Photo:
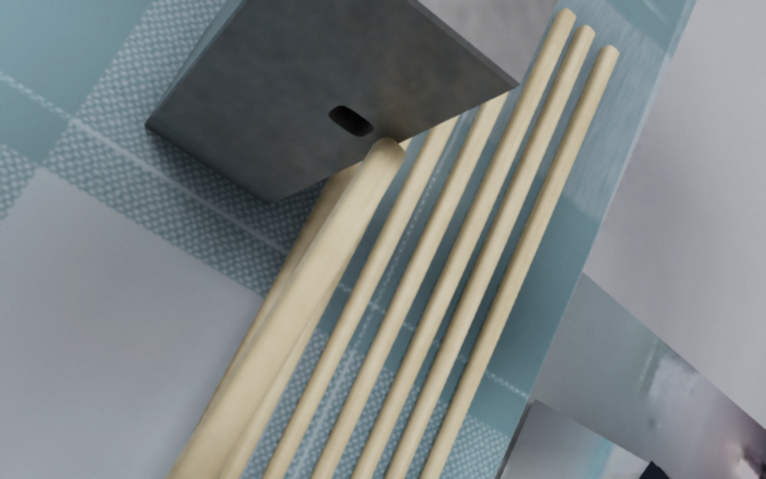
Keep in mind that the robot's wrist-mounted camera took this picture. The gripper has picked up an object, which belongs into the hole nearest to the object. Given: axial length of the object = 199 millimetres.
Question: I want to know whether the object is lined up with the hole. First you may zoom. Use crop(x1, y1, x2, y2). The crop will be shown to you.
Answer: crop(240, 20, 530, 310)
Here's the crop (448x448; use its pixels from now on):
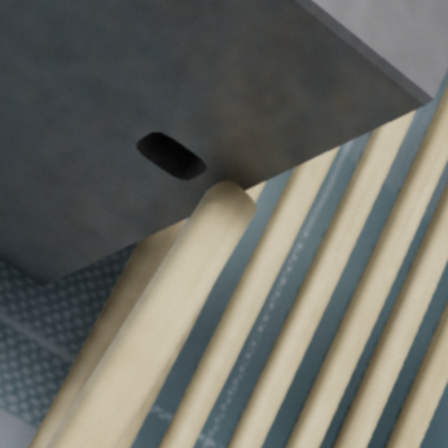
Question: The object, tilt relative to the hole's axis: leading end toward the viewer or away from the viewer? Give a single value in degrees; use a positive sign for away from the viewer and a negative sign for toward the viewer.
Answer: 14.8
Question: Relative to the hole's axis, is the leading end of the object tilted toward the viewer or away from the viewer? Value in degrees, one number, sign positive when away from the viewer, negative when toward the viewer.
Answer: 14.8
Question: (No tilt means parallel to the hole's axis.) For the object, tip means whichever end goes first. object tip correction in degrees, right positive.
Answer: -3.9
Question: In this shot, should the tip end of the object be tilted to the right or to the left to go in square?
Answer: It should be tilted to the left.
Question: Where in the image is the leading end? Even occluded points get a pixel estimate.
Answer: (232,199)
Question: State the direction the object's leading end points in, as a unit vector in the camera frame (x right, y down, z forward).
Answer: [0.40, -0.72, 0.57]
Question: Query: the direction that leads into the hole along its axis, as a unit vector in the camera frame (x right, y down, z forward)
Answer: [0.41, -0.85, 0.34]
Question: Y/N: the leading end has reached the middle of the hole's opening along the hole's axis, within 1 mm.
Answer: Yes
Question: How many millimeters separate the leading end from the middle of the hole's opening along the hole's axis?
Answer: 1.0 mm
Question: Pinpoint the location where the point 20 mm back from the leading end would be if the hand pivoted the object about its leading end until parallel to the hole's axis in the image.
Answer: (160,342)
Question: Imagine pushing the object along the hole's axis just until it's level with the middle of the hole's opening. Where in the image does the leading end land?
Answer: (236,192)
